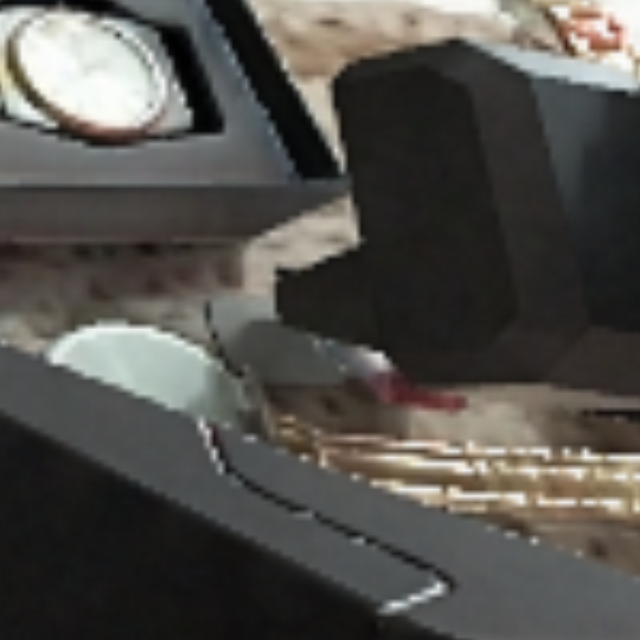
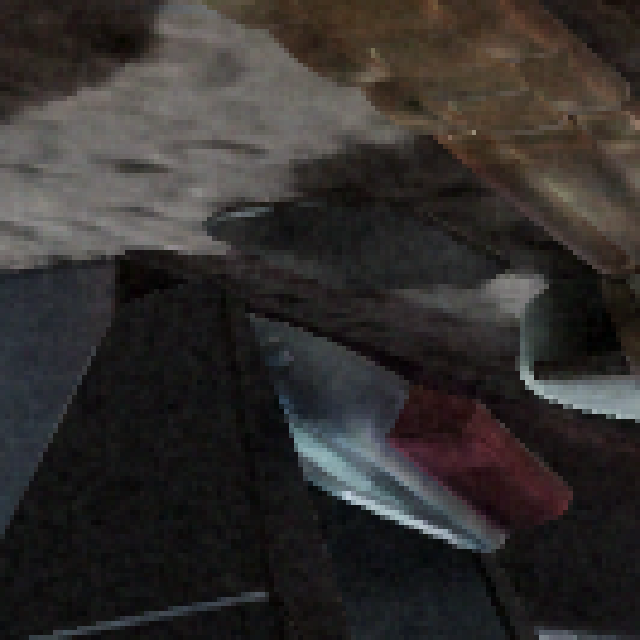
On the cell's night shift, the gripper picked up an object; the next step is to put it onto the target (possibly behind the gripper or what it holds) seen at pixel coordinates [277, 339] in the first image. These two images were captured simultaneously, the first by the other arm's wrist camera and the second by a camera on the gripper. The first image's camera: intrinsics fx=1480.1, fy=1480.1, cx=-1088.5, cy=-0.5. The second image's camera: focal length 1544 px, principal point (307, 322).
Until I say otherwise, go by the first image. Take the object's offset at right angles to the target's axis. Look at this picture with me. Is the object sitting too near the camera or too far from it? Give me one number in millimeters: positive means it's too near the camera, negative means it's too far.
-4.2 mm
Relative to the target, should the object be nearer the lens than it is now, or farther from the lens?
Nearer
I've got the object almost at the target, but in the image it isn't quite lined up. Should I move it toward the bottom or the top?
top
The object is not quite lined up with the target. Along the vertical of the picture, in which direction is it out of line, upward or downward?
Downward
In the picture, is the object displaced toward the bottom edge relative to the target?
Yes
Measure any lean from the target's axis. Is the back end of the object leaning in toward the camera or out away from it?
away
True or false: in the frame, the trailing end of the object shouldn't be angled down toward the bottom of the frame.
False
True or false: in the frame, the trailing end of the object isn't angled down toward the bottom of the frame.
True
